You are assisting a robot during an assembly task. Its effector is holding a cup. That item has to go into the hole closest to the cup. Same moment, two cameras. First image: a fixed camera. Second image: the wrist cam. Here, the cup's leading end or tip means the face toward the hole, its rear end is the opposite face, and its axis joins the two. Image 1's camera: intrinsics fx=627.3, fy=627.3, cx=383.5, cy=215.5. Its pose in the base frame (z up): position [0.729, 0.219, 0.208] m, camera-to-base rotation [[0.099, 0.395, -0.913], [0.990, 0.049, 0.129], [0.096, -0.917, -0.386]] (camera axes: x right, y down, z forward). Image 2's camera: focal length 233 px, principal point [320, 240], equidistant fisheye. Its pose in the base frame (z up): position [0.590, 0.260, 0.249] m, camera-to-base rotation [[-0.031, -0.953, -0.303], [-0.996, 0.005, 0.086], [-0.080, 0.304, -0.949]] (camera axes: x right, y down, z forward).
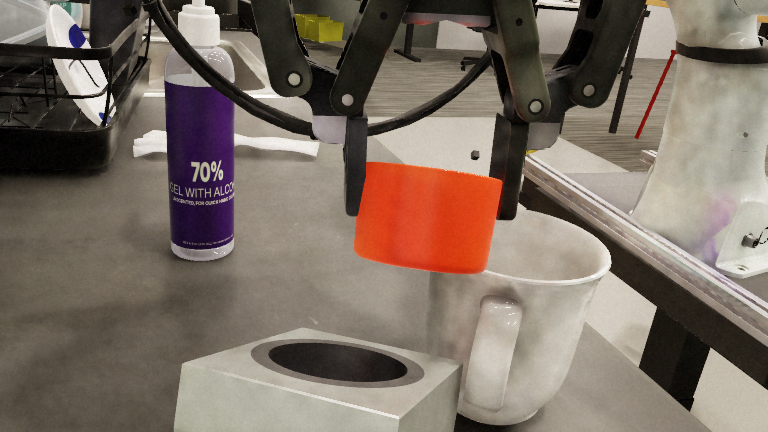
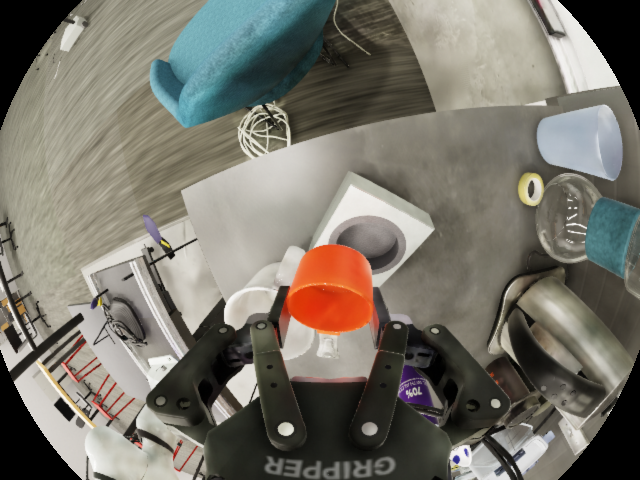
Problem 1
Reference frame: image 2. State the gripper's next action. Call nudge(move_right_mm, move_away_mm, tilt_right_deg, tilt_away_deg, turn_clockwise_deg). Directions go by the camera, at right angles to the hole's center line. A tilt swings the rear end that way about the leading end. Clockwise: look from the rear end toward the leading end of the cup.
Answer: nudge(24.0, 16.8, 0, 0, 0)
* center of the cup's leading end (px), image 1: [418, 264]
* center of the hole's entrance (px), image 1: [338, 360]
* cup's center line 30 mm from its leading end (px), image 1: [429, 185]
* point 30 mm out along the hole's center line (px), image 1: [348, 286]
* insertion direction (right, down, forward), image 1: [-0.13, 0.99, 0.01]
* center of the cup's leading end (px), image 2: [335, 270]
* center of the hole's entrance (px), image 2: [367, 248]
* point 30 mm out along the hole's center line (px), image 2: [367, 273]
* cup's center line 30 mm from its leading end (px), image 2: [330, 304]
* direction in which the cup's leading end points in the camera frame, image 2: [0.15, -0.63, 0.76]
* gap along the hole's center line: 43.9 mm
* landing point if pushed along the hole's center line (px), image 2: [340, 232]
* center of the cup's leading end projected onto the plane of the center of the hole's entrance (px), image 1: [403, 378]
